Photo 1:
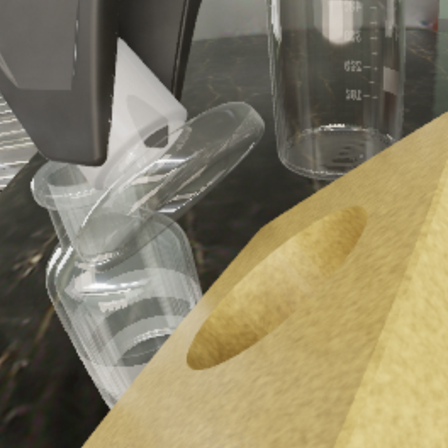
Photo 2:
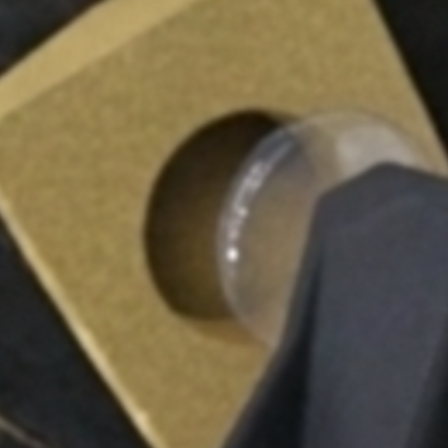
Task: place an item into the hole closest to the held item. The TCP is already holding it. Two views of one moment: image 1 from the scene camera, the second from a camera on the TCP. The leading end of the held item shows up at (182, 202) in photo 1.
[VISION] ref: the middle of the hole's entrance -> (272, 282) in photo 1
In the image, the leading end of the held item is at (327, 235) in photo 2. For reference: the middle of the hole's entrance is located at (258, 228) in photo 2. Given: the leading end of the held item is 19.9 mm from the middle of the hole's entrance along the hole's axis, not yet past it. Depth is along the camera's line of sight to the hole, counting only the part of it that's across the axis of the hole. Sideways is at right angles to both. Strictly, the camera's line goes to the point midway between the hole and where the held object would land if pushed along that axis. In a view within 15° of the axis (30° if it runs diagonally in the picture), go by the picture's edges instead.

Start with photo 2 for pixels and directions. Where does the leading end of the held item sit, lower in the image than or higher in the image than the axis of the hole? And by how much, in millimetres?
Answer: higher, 2.9 mm

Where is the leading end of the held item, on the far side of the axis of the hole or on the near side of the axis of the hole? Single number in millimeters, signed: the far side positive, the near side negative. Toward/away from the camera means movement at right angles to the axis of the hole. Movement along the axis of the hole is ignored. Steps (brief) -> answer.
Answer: Photo 2: leading end at (327, 235), hole at (258, 228)
Photo 1: leading end at (182, 202), hole at (272, 282)
Let g be the gap along the axis, d the offset away from photo 2's camera, and s the offset downward in photo 2
s ≈ -2.9 mm
In photo 2 it looks 9.8 mm out along the axis: 0.41 g + 0.91 d + 0.02 s = 9.8
In photo 1 it looks 19.9 mm out along the axis: 0.97 g + 0.24 d - 0.04 s = 19.9
Solving: g = 19.9 mm, d = 1.8 mm
Answer: 1.8

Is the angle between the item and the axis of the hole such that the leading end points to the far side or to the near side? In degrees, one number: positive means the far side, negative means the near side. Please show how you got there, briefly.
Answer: If it were straight, the item would be seen about 28° from end-on
It's seen about 35° from end-on
Its back end leans 35 - 28 = 7° to the far side, so its leading end points to the near side
Answer: -7
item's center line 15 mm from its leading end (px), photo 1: (128, 135)
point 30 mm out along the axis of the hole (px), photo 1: (155, 145)
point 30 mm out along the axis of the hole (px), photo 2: (341, 262)
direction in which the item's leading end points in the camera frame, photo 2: [-0.59, -0.11, 0.80]
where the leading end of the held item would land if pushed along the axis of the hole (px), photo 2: (274, 215)
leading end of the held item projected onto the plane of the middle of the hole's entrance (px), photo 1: (259, 290)
